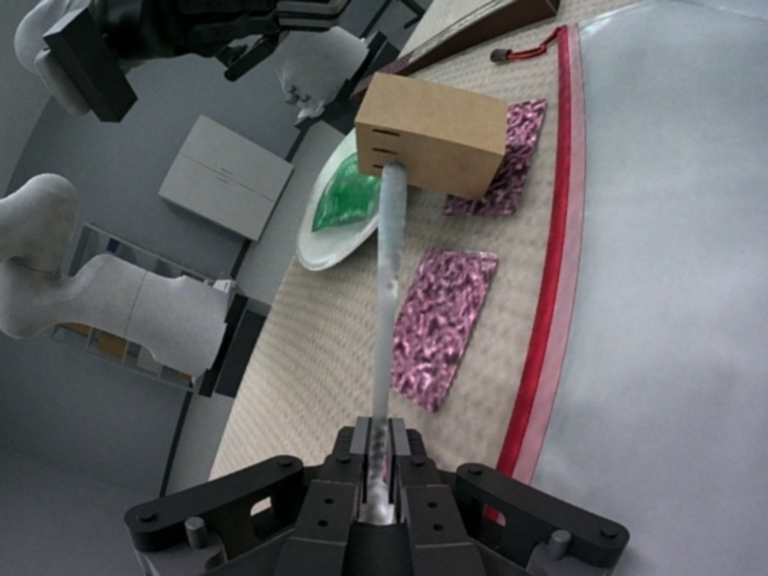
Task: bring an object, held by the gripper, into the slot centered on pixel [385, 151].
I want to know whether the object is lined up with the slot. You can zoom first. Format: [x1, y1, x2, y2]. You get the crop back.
[320, 120, 460, 260]
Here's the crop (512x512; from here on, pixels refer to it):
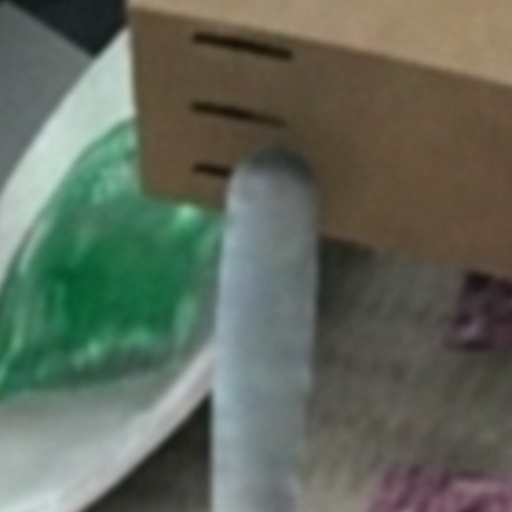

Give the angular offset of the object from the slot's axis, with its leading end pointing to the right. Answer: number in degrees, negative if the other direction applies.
-11

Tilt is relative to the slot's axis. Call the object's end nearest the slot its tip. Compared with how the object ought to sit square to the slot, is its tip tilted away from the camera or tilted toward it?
Toward it

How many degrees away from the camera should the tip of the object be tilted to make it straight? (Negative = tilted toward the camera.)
2°

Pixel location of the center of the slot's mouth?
(238, 113)

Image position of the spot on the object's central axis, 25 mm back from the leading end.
(266, 300)

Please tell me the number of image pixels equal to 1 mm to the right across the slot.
7.0

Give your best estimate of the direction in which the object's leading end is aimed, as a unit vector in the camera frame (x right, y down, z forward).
[0.06, -0.97, 0.23]

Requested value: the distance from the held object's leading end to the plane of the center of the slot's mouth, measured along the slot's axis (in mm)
4

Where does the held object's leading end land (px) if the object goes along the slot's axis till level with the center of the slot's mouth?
(282, 124)

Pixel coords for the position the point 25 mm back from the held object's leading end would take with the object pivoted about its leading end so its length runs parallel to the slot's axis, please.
(234, 290)
